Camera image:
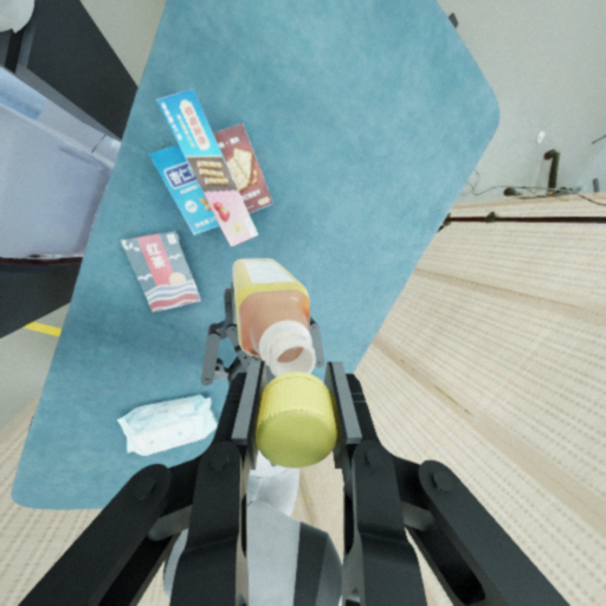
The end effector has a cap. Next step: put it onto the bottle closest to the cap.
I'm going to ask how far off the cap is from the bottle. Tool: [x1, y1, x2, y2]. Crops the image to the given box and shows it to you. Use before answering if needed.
[210, 320, 380, 490]
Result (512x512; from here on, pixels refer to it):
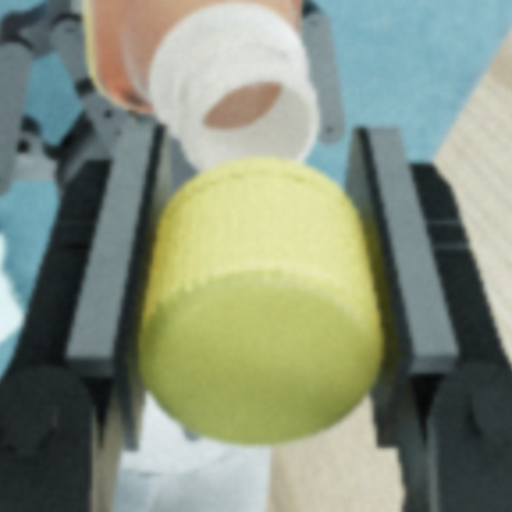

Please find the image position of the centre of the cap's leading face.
(259, 239)

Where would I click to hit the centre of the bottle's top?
(255, 133)

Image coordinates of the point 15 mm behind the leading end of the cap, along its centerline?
(261, 323)

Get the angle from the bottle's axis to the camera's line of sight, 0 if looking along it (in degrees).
38

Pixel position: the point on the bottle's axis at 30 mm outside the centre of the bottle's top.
(311, 252)

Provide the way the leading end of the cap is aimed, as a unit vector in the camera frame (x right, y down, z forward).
[-0.04, -0.33, 0.94]

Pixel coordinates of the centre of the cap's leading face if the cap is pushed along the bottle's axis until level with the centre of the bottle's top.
(225, 149)

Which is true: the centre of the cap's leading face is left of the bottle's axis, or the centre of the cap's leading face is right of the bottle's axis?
left

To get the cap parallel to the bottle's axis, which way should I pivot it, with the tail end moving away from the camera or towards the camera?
away

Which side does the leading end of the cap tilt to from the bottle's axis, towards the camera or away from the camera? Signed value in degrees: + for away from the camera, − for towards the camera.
5
